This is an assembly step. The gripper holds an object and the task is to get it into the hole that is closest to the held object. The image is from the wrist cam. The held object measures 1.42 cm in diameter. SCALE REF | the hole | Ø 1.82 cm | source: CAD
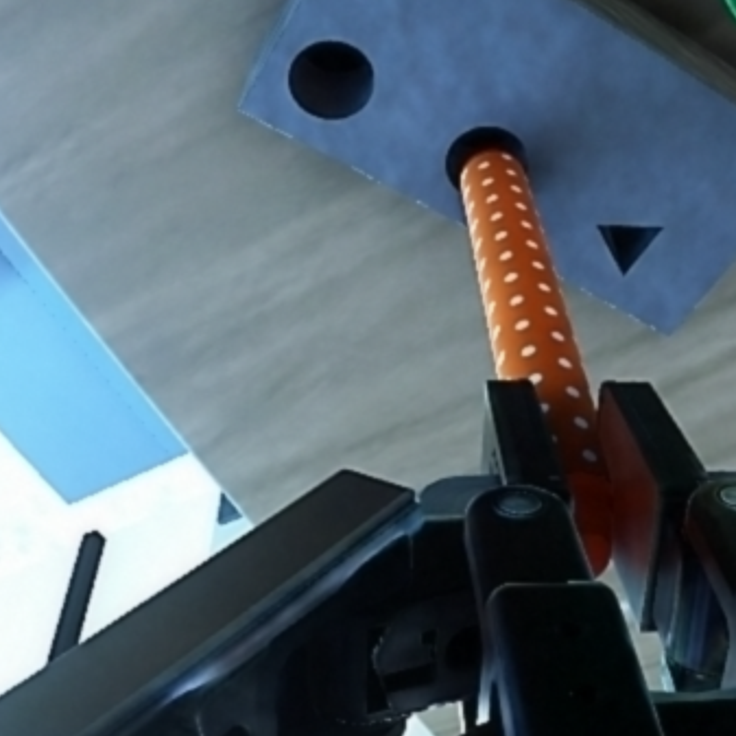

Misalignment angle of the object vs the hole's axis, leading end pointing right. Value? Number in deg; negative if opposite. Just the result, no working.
-3
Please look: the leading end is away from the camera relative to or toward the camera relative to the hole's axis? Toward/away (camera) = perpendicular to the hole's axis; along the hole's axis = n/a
Away
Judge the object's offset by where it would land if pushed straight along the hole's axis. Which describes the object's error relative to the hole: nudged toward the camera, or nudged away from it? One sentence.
It's nudged away from the camera.
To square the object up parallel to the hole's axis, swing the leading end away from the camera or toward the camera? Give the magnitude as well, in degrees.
Toward, 1°
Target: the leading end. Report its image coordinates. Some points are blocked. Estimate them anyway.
(491, 176)
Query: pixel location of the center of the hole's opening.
(487, 164)
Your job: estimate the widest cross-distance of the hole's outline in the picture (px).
83 px
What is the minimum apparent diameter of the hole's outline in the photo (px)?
74 px
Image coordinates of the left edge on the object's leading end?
(460, 181)
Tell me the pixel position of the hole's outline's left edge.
(445, 169)
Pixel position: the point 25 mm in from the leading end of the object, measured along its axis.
(505, 231)
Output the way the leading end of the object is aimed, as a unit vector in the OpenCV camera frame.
[-0.01, -0.58, 0.82]
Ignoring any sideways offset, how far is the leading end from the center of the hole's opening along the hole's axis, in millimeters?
1.0 mm
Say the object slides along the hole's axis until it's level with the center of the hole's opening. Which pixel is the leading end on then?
(491, 174)
